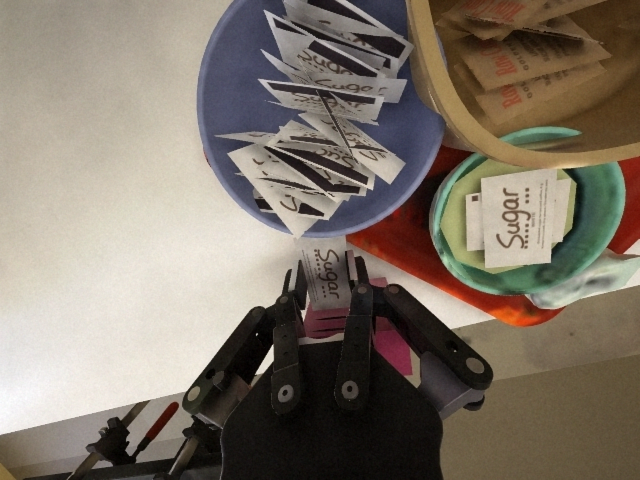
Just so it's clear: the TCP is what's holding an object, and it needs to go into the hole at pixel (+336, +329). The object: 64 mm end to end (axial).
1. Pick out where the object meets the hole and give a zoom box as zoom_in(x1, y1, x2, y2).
zoom_in(270, 220, 400, 350)
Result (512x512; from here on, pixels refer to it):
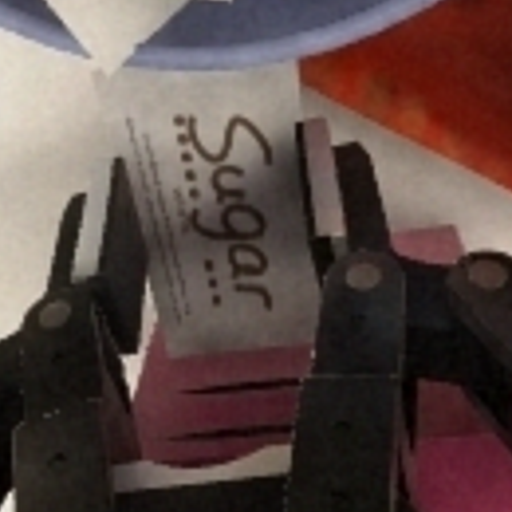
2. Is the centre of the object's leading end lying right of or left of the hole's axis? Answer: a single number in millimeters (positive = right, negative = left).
-0.5
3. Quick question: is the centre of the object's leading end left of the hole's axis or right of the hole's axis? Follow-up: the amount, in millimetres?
0.5 mm left
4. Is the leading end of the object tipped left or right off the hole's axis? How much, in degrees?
1.2° left
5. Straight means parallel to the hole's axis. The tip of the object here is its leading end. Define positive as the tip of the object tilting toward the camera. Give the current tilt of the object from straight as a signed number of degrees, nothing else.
6.7
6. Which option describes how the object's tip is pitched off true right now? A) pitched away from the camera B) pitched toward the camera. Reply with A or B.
B
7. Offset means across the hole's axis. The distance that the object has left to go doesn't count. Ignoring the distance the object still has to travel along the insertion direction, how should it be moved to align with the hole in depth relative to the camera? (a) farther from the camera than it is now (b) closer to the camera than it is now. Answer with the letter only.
b
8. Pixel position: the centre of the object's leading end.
(244, 349)
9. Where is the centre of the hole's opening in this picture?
(263, 430)
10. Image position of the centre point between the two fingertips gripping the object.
(219, 164)
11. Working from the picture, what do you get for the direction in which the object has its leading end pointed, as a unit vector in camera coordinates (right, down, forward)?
[0.18, 0.98, 0.11]
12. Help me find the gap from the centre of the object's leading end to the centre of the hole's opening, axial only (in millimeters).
3.0
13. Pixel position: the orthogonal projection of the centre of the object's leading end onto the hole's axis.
(260, 416)
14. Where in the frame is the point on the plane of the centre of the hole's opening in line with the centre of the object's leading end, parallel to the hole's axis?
(247, 362)
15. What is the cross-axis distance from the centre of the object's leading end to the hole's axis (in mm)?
22.8
